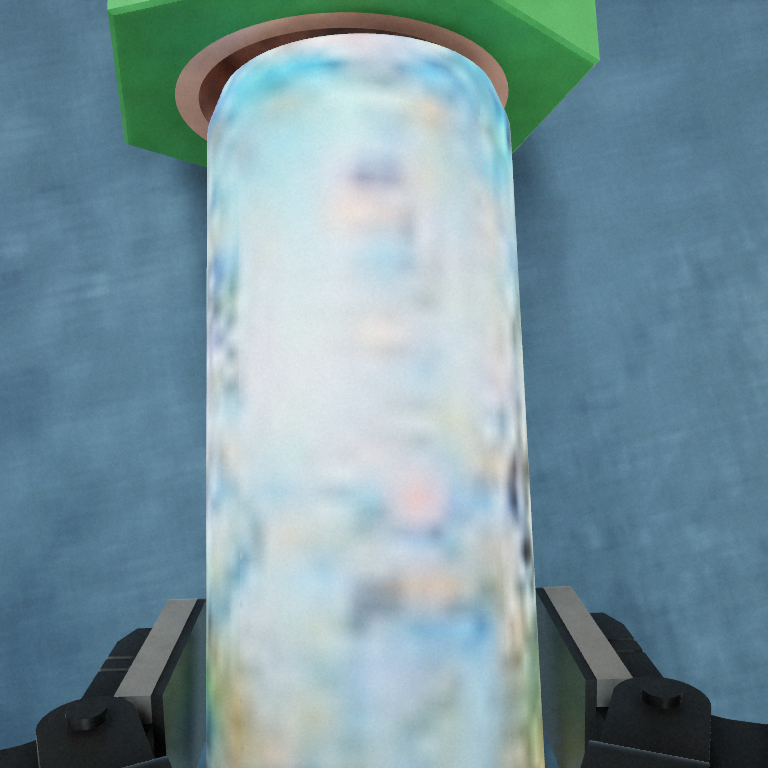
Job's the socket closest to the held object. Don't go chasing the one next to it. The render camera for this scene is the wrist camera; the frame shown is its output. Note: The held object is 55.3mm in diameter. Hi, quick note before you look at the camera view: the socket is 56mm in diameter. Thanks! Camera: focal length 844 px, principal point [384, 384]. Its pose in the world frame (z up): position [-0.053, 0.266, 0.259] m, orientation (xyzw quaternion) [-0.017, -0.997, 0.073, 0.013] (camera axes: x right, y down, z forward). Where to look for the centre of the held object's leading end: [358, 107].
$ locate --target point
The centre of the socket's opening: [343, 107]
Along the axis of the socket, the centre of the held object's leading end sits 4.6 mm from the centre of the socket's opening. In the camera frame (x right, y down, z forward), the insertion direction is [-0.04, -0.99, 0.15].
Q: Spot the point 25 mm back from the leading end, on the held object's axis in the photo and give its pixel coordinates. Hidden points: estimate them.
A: [362, 236]
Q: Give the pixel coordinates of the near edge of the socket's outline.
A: [339, 27]
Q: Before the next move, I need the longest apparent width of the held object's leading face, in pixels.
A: 277
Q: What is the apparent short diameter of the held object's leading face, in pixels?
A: 133
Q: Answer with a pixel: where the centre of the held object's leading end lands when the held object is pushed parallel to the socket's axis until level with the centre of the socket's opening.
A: [358, 84]
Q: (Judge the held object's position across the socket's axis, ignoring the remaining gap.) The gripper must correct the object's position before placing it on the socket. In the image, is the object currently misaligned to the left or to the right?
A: To the right
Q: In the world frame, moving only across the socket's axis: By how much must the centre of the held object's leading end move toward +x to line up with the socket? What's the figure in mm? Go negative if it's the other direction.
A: 3.0
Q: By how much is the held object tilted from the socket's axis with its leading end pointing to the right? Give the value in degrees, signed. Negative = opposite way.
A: 0.4
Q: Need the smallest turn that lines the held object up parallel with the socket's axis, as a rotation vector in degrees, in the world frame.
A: [0, 0, 0]
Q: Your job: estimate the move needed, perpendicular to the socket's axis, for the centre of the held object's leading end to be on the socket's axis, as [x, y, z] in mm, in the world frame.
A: [3.0, 0.0, -9.2]
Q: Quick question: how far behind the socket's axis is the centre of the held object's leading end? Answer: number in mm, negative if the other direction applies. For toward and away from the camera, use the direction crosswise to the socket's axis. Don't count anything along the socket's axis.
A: -9.2
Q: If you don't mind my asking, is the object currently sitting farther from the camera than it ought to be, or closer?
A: closer
